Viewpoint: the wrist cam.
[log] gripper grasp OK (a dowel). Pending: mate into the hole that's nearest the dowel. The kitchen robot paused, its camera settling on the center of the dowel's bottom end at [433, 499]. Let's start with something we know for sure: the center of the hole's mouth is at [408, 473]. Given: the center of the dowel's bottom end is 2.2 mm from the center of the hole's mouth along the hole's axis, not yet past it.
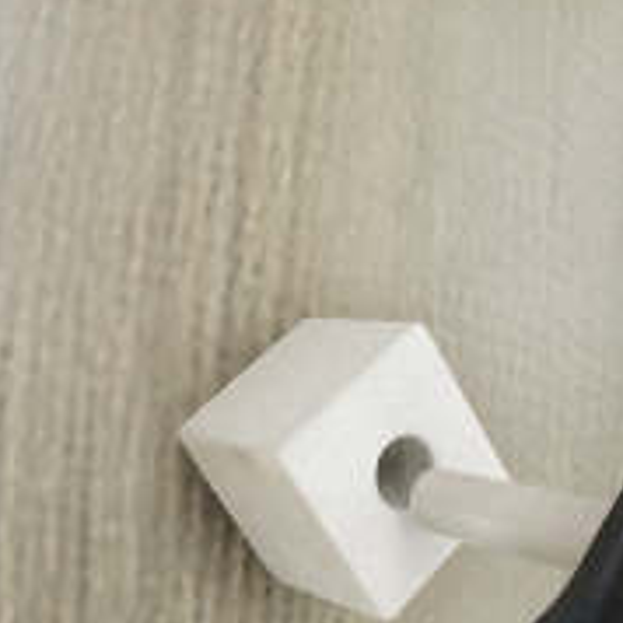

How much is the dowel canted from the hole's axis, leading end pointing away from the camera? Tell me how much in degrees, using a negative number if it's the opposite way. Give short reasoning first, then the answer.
Leading end at [433, 499]
20 mm back along its center line: [540, 525]
If it were straight, that would be at [541, 522]
The difference has a component of 0.6 px closer to the camera
At about 5.65 px/mm, that's 0.6 / 5.65 = 0.1 mm
Its back end leans asin(0.1 / 20) = 0° that way
Final answer: 0
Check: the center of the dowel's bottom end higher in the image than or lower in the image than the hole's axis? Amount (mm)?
2.7 mm lower
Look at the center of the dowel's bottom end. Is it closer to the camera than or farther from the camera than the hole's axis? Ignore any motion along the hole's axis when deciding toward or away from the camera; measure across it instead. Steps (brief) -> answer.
Leading end at [433, 499], hole at [408, 473]
Gap along the axis ≈ 2.2 mm
Pushed straight in, it lands at [423, 497]
Its miss has a component of 19.6 px farther from the camera
Scale that way ≈ 5.69 px/mm
Offset = 19.6 / 5.69 = 3.4 mm
Final answer: farther
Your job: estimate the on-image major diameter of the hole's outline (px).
77
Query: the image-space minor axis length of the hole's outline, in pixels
59
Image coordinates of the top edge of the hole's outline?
[416, 435]
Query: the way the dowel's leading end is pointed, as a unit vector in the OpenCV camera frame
[-0.71, -0.02, 0.70]
